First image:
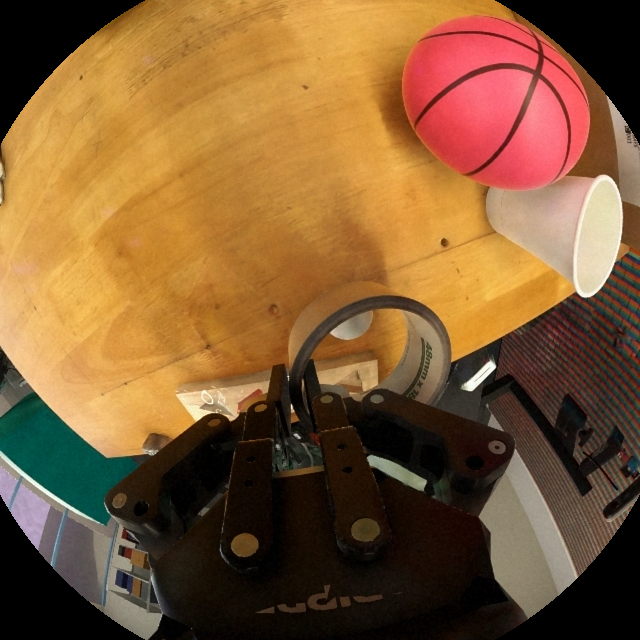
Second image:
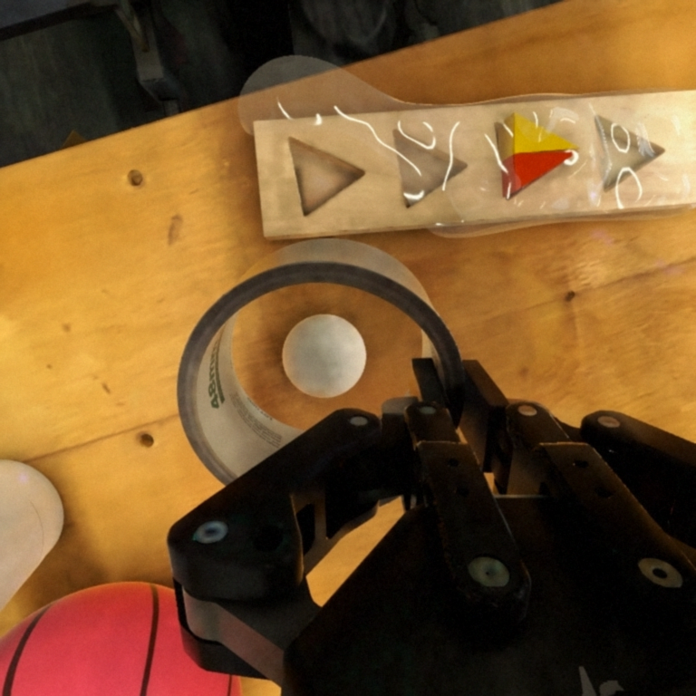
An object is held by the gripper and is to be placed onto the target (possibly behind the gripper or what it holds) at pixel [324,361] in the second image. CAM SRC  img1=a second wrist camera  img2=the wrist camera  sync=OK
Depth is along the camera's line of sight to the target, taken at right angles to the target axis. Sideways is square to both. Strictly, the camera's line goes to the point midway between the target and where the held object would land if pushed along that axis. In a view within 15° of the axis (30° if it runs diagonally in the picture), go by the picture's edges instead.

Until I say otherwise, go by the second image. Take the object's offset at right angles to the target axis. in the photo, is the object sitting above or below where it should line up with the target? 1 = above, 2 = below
1
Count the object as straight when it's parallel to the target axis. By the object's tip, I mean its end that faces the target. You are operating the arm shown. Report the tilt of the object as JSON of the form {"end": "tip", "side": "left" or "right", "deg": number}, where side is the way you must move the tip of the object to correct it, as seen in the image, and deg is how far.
{"end": "tip", "side": "left", "deg": 3}
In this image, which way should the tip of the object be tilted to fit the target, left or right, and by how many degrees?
Left, 3 degrees
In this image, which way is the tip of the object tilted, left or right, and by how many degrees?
Right, 3 degrees
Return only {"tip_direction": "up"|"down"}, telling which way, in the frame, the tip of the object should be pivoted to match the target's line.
{"tip_direction": "down"}
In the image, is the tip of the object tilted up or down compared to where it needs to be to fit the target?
up
